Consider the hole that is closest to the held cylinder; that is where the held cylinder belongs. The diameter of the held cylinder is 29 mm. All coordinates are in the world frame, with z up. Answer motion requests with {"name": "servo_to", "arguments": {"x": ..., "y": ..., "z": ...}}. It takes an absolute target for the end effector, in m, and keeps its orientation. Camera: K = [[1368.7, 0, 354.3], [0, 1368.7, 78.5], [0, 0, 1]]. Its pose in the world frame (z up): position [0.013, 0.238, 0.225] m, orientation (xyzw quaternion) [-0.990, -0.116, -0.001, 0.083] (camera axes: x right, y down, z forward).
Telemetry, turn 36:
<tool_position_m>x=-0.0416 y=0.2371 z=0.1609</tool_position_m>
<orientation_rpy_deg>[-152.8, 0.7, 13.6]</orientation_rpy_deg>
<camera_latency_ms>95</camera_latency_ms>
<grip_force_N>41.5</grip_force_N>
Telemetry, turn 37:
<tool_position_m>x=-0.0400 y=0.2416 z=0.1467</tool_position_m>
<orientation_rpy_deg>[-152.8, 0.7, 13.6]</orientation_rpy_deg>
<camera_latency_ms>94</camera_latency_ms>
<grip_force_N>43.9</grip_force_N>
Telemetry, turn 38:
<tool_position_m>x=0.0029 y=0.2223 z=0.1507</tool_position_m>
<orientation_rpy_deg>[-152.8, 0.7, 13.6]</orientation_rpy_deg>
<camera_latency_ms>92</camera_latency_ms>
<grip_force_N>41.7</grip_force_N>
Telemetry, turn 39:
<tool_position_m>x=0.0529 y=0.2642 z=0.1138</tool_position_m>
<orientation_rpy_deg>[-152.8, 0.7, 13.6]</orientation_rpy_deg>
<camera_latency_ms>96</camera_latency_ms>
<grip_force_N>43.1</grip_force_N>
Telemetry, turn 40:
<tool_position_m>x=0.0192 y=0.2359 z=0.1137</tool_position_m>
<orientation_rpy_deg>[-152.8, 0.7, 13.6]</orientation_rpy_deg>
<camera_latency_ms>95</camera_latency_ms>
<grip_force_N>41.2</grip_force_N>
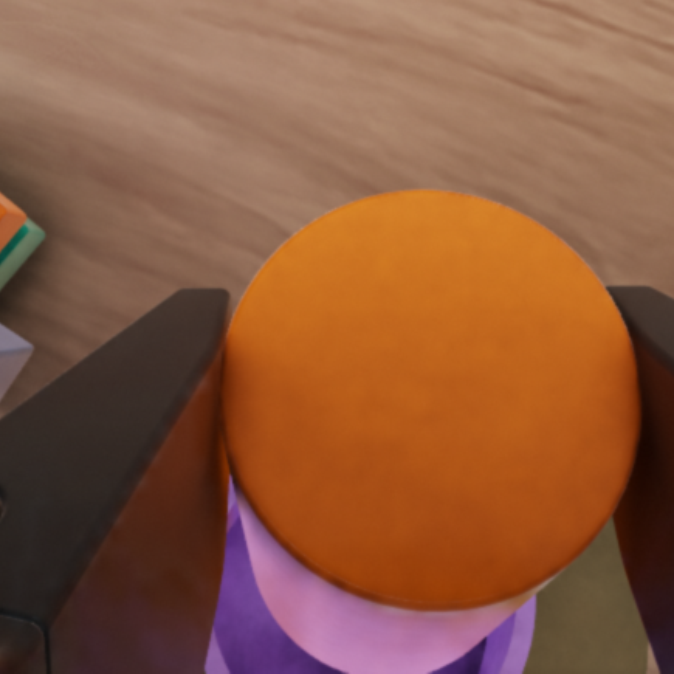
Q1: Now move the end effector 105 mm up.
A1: {"name": "servo_to", "arguments": {"x": 0.0192, "y": 0.2359, "z": 0.2187}}

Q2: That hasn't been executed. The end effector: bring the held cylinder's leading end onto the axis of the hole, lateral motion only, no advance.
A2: {"name": "servo_to", "arguments": {"x": 0.0187, "y": 0.2316, "z": 0.1154}}
